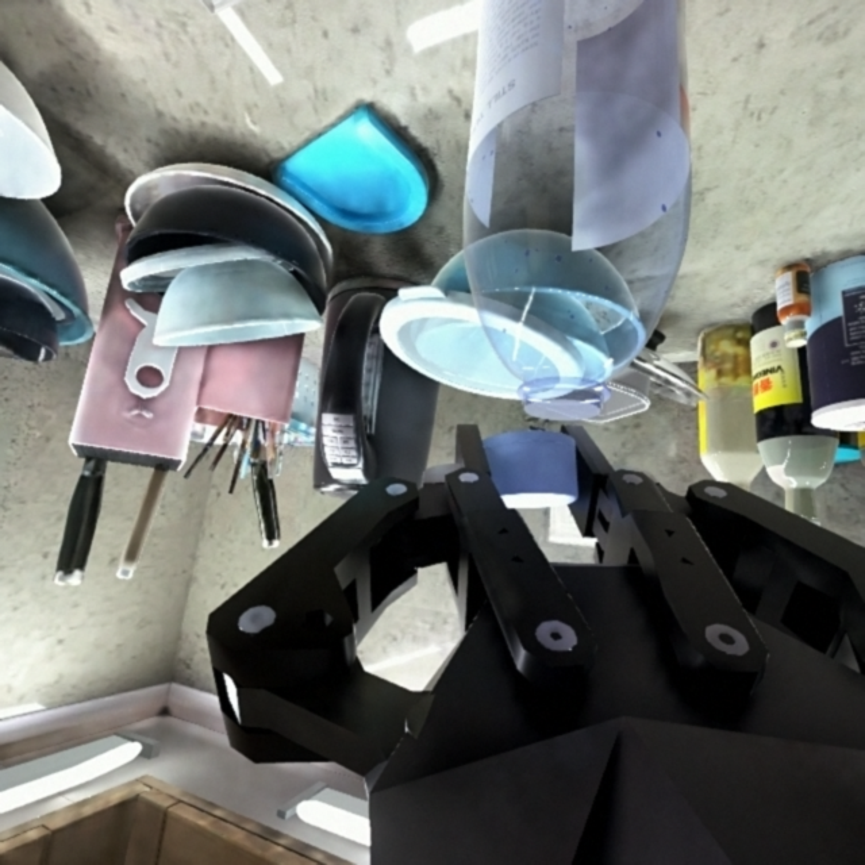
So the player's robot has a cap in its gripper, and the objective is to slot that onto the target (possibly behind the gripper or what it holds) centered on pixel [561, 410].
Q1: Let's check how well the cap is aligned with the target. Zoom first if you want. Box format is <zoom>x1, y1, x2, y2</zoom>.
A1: <zoom>380, 320, 640, 580</zoom>
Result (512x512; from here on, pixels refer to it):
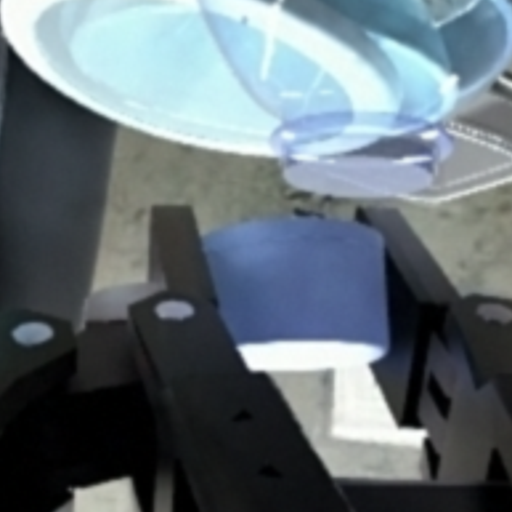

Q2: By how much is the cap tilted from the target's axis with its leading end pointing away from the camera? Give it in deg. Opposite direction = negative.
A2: 3

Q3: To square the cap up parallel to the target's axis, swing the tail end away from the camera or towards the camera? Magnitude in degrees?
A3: away, 3 degrees

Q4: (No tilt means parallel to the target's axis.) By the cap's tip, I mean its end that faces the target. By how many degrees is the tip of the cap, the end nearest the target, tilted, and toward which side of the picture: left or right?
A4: 6° to the left

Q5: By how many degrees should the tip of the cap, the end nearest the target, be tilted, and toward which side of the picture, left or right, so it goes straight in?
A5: 6° to the right

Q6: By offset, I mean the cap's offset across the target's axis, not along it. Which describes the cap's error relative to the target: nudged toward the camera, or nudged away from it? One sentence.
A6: It's nudged toward the camera.

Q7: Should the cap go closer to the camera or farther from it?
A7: Farther
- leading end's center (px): (287, 244)
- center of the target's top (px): (356, 178)
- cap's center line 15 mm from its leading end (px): (292, 335)
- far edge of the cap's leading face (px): (289, 266)
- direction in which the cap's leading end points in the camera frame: [0.00, -0.96, 0.29]
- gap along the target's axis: 13.6 mm
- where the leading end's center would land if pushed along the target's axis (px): (291, 163)
